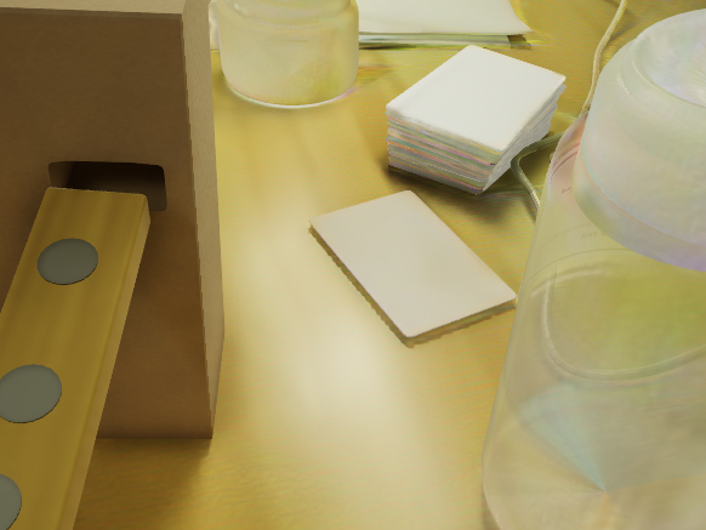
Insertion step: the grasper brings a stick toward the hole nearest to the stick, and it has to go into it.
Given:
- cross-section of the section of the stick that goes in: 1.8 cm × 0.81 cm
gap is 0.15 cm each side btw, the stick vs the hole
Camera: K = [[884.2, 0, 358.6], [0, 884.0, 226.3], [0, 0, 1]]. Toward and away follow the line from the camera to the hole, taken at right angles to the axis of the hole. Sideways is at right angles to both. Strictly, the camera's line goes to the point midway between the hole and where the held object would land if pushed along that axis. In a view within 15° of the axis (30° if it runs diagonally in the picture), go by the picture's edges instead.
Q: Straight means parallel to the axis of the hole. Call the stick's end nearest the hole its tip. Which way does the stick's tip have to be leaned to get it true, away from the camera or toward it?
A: Away
